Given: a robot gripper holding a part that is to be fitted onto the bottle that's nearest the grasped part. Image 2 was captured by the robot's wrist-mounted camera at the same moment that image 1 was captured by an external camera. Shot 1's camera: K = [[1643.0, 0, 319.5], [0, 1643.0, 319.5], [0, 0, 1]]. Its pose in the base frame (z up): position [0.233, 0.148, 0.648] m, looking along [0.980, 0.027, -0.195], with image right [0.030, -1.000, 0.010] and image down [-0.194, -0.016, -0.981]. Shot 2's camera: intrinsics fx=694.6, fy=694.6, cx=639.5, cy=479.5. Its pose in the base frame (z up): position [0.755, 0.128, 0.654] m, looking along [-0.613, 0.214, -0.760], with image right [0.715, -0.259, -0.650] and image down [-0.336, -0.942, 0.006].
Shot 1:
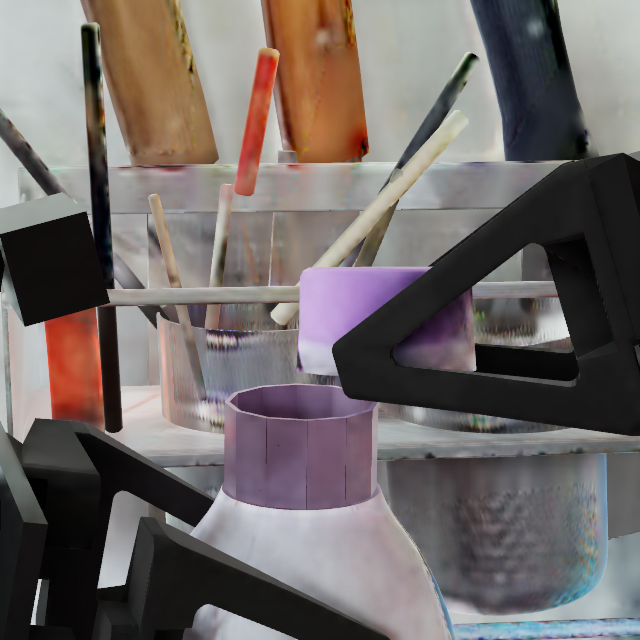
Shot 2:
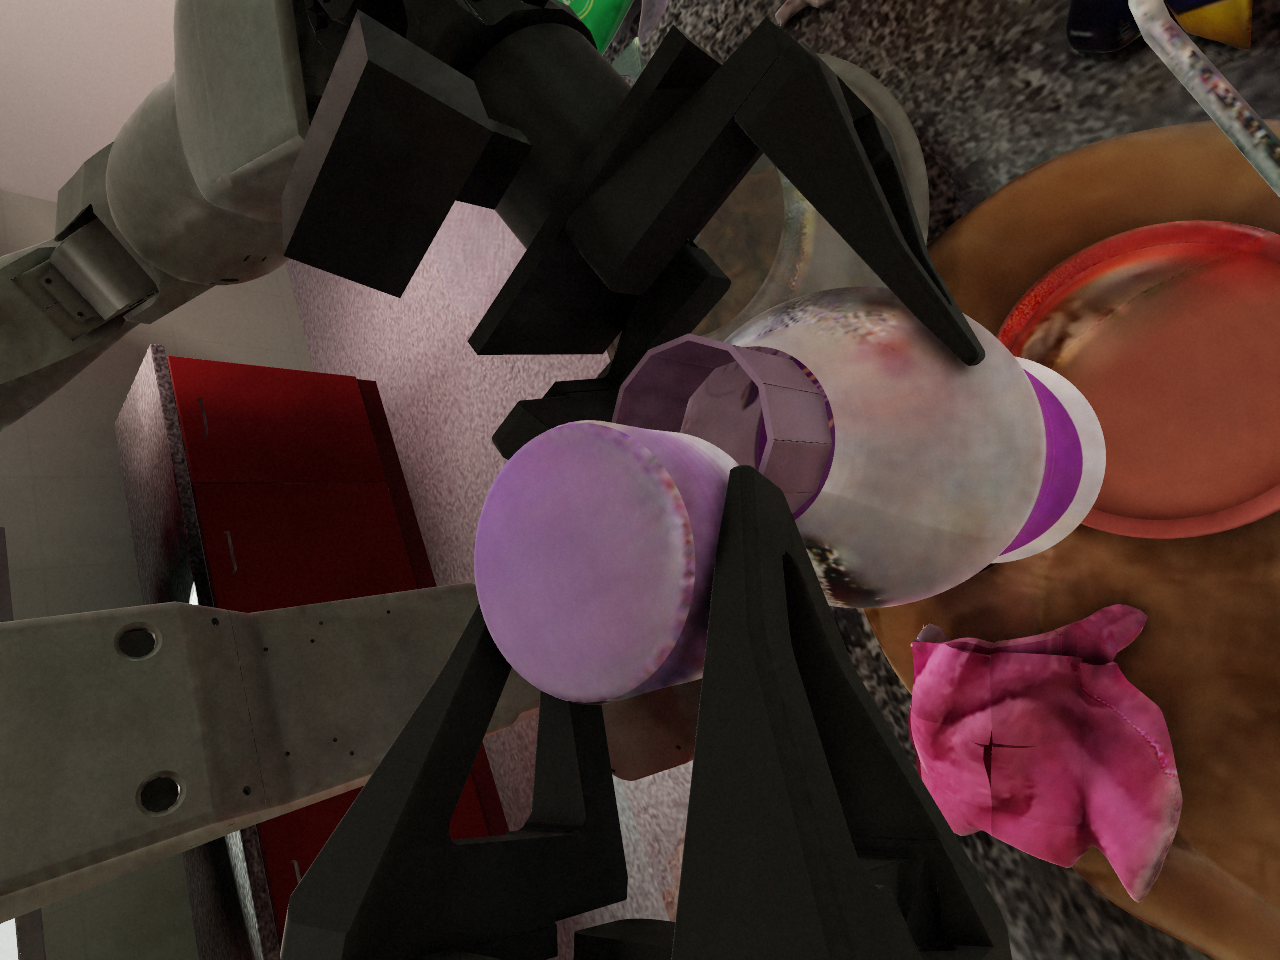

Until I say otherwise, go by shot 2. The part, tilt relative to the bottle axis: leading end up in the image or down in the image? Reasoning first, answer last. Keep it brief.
Leading end at (658, 555)
20 mm back along its center line: (599, 559)
If it were straight, that would be at (586, 566)
The difference has a component of 7.4 px up in the image
At about 5.78 px/mm, that's 7.4 / 5.78 = 1.3 mm
Its back end leans asin(1.3 / 20) = 4° that way, so its leading end points down in the image
So: Down
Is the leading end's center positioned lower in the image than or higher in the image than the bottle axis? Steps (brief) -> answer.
Leading end at (658, 555), bottle at (683, 436)
Gap along the axis ≈ 10.3 mm
Pushed straight on, it lands at (690, 551)
Its miss has a component of 115.0 px down in the image
Scale that way ≈ 4.8 px/mm
Offset = 115.0 / 4.8 = 24.0 mm
So: Lower
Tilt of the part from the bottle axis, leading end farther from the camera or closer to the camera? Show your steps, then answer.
If it were straight, the part would be seen about 39° from end-on
It's seen about 31° from end-on
Its back end leans 39 - 31 = 8° closer to the camera, so its leading end points farther from the camera
So: Farther
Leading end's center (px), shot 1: (386, 371)
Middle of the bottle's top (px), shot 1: (302, 400)
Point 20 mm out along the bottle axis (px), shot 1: (302, 330)
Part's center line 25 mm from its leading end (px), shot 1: (385, 279)
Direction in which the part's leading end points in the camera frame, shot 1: [0.00, 1.00, 0.04]
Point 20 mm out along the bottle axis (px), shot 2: (619, 432)
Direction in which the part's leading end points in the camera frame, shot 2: [0.54, 0.06, 0.84]
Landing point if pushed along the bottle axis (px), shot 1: (385, 408)
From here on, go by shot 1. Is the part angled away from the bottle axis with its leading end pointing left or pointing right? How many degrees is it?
Right, 1°
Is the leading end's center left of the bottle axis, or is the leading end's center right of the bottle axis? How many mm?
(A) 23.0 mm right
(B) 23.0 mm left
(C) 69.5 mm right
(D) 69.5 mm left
A
